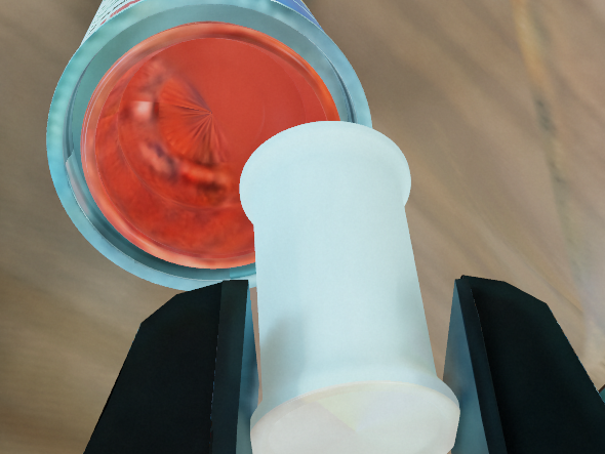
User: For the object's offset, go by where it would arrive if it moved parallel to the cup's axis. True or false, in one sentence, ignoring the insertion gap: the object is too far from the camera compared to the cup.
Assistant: True, it is too far from the camera.
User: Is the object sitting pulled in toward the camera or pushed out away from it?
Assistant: Pushed out away from the camera, 4.3 mm.
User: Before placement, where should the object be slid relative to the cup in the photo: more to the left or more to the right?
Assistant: It should be slid more to the left.
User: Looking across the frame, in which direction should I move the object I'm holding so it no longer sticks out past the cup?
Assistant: To the left.
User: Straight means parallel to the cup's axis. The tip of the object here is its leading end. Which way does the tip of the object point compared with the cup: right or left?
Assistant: Right
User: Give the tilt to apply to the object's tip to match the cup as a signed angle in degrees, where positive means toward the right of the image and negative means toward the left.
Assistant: -7°
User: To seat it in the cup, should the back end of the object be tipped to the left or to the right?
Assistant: right
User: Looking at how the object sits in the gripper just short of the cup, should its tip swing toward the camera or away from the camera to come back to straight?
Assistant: Its tip should swing 23° away from the camera.
